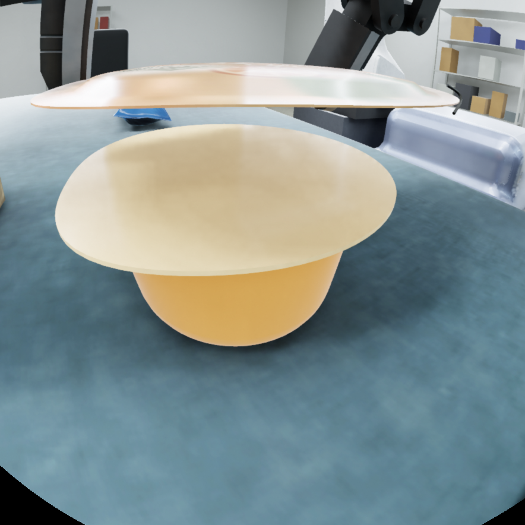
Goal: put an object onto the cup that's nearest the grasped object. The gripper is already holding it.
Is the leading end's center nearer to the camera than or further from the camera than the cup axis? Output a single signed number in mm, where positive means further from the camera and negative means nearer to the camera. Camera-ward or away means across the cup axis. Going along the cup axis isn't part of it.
-7.1

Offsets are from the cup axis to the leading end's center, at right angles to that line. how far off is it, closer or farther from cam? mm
closer, 7.1 mm

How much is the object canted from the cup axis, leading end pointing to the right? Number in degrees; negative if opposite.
2

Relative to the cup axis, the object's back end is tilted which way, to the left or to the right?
left

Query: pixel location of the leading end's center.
(252, 75)

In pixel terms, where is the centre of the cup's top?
(227, 163)

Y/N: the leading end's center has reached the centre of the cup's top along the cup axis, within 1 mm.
no

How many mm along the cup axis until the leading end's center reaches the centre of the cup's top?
24.7 mm

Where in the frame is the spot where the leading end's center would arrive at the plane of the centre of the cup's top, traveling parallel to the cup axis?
(248, 173)

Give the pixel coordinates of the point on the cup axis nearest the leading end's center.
(230, 73)

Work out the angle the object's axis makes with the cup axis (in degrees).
2°
